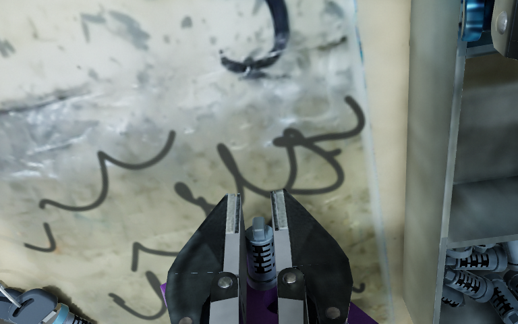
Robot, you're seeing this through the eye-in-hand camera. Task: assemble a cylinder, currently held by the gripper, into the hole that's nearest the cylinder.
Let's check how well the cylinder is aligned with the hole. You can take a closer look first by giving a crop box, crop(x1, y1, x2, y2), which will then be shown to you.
crop(190, 184, 330, 324)
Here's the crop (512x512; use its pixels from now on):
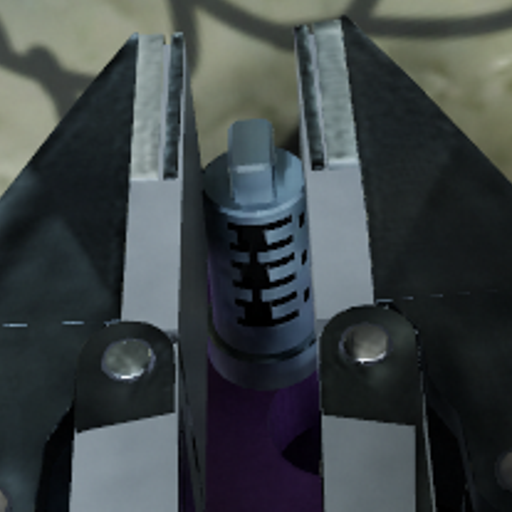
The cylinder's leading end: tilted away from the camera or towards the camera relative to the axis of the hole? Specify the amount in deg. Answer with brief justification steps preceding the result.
If it were straight, the cylinder would be seen about 44° from end-on
It's seen about 44° from end-on
Its back end leans 44 - 44 = 0°
Answer: 0 degrees
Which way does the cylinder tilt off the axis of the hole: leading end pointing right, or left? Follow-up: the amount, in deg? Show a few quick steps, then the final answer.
Leading end at (268, 345)
30 mm back along its center line: (251, 148)
If it were straight, that would be at (244, 147)
The difference has a component of 6.8 px right
At about 9.03 px/mm, that's 6.8 / 9.03 = 0.8 mm
Its back end leans asin(0.8 / 30) = 2° that way, so its leading end points left
Answer: 2 degrees left
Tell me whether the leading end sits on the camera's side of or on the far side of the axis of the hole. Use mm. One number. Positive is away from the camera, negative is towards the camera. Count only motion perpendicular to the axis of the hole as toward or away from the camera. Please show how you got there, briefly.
Leading end at (268, 345), hole at (338, 417)
Gap along the axis ≈ 8.2 mm
Pushed straight in, it lands at (273, 393)
Its miss has a component of 30.5 px away from the camera
Scale that way ≈ 6.45 px/mm
Offset = 30.5 / 6.45 = 4.7 mm
Answer: 4.7
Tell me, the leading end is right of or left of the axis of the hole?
Left
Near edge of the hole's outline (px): (346, 477)
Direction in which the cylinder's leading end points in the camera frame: [0.07, 0.88, 0.48]
